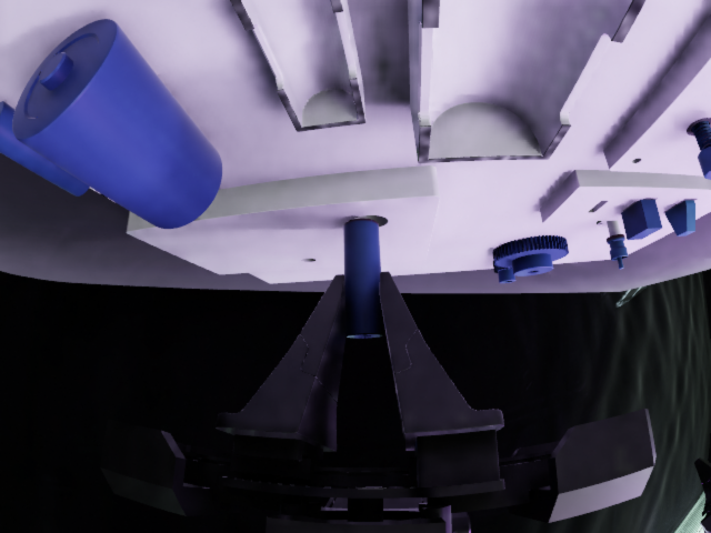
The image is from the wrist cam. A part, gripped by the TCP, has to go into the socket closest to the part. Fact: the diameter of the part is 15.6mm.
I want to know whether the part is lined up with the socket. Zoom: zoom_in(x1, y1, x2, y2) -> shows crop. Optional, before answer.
zoom_in(270, 210, 440, 380)
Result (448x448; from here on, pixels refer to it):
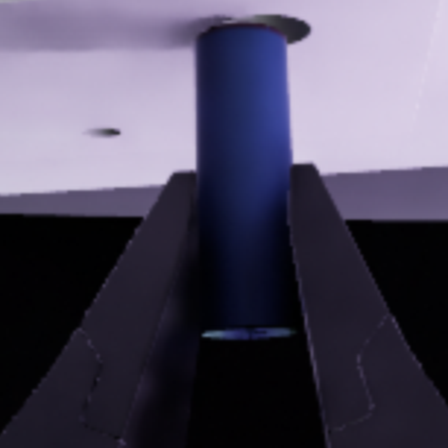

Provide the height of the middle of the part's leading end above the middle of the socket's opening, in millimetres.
1.9

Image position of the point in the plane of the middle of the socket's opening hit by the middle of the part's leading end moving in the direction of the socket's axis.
(239, 29)

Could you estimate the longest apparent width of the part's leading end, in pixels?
92

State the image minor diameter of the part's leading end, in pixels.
37

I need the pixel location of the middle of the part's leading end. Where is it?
(240, 39)

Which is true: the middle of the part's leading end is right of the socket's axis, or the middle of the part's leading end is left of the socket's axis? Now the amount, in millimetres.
3.7 mm left

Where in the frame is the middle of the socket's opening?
(261, 33)

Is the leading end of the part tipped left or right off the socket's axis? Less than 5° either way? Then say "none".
none

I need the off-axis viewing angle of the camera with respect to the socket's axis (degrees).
70

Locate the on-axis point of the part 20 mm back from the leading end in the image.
(244, 153)

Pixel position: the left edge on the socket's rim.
(212, 35)

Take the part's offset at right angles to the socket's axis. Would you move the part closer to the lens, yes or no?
No

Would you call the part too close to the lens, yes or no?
Yes

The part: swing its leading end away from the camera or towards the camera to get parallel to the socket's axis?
Towards

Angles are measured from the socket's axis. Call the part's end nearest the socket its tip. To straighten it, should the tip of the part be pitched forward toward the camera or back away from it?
The tip should be pitched forward toward the camera.

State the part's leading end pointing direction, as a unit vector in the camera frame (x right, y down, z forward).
[-0.03, -0.96, 0.29]
